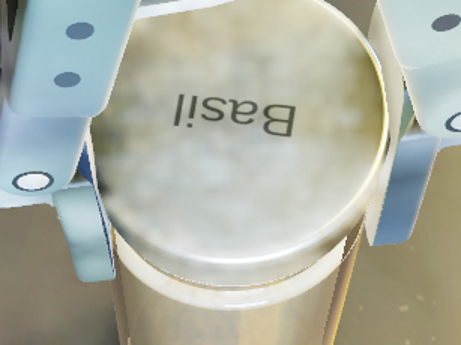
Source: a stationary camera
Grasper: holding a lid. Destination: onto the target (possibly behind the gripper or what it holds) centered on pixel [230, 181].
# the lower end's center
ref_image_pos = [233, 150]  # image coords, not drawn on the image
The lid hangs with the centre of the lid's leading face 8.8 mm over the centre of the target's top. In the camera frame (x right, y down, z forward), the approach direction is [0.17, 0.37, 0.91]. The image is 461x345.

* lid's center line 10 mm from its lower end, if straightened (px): [234, 115]
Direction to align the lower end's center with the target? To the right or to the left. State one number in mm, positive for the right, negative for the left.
-0.2
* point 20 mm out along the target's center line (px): [233, 112]
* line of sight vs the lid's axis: 21°
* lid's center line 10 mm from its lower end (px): [233, 126]
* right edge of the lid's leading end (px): [381, 151]
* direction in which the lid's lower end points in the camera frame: [0.20, 0.20, 0.96]
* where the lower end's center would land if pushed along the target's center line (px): [232, 179]
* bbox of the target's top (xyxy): [98, 71, 367, 301]
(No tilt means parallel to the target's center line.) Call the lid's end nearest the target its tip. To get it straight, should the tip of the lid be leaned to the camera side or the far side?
Lean it 10° to the camera side.
